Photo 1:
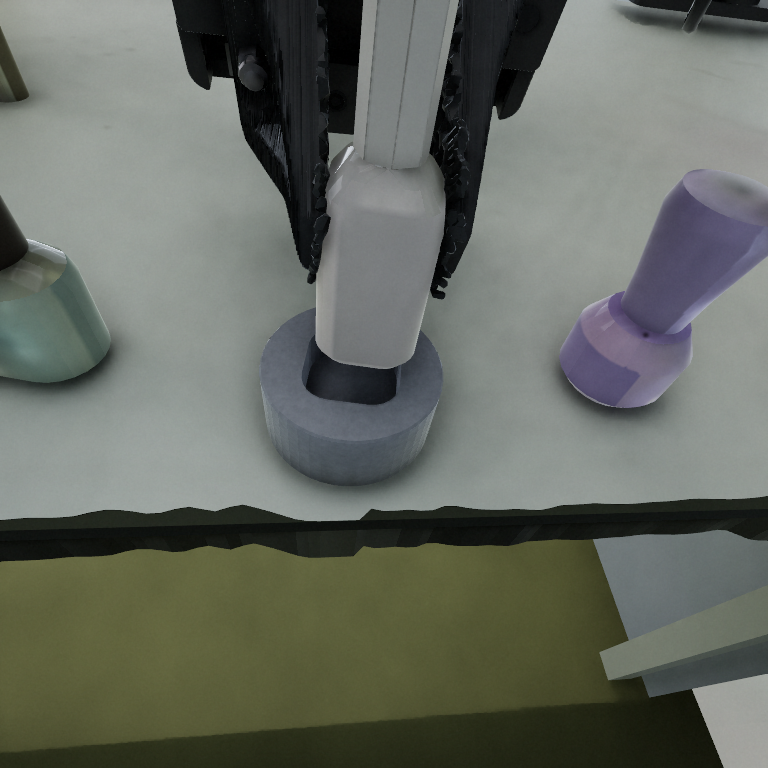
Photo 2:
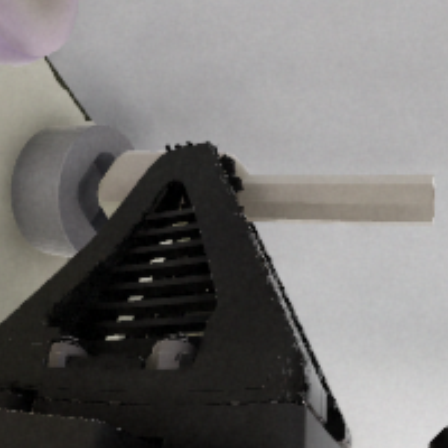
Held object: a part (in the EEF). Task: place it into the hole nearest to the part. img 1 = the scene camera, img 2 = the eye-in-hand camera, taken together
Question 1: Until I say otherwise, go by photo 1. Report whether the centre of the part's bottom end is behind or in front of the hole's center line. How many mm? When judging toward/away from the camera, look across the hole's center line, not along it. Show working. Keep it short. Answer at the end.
Photo 1: leading end at (366, 336), hole at (353, 363)
Photo 2: leading end at (120, 193), hole at (105, 193)
Let g be the gap along the axis, d the offset away from photo 1's camera, and s the offset to the right in photo 1
s ≈ 2.4 mm
In photo 1 it looks 6.6 mm out along the axis: 0.66 g + 0.75 d - 0.01 s = 6.6
In photo 2 it looks 4.8 mm out along the axis: 0.79 g - 0.4 d - 0.47 s = 4.8
Solving: g = 8.3 mm, d = 1.5 mm
Final answer: behind, 1.5 mm

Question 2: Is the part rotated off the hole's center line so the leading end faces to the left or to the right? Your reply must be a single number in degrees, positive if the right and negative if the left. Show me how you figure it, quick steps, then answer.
Leading end at (366, 336)
50 mm back along its center line: (397, 98)
If it were straight, that would be at (393, 99)
The difference has a component of 4.7 px to the right
At about 6.74 px/mm, that's 4.7 / 6.74 = 0.7 mm
Its back end leans asin(0.7 / 50) = 1° that way, so its leading end points to the left
Final answer: -1

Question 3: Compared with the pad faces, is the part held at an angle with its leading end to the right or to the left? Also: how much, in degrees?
0°
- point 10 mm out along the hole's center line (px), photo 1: (356, 334)
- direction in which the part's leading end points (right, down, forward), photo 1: [-0.12, 0.63, 0.77]
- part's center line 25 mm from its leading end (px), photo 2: (191, 196)
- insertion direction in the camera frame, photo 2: [-0.84, 0.04, 0.54]
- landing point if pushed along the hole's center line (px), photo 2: (99, 191)
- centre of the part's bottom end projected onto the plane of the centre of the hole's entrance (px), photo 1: (363, 360)

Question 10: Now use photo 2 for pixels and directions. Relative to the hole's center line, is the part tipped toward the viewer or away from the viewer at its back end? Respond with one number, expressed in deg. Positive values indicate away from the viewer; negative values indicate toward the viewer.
-1

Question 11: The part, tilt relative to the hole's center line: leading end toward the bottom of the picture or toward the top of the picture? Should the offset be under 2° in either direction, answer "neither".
neither

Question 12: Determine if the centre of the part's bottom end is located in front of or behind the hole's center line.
in front

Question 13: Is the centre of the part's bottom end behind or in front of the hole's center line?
in front
